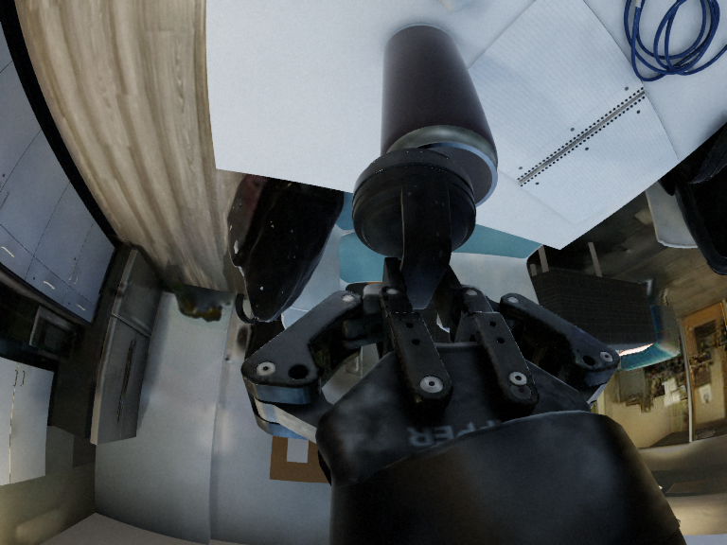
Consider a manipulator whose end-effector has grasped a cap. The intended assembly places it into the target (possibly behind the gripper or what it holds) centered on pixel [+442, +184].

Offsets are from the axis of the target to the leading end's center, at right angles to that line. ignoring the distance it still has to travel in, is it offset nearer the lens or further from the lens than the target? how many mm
nearer the lens, 5 mm

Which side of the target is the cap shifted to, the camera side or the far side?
The camera side, 5 mm.

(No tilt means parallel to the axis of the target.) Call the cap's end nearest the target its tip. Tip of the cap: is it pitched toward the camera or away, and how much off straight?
Away, 4°

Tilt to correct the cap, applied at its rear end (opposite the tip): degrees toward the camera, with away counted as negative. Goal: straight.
-4°

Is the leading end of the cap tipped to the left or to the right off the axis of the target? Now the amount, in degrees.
left, 1°

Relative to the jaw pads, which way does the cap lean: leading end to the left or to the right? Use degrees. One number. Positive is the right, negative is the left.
3

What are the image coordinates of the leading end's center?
(412, 188)

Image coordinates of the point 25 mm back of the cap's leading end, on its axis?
(414, 218)

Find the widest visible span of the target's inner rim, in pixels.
101 px

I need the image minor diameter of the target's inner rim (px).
67 px

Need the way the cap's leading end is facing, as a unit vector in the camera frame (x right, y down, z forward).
[0.06, -0.87, 0.48]

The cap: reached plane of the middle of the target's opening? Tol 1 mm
no

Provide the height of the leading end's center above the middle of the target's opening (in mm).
7 mm

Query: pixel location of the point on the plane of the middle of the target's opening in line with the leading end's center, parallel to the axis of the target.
(412, 181)

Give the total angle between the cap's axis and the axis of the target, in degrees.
4°

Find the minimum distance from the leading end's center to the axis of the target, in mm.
21 mm
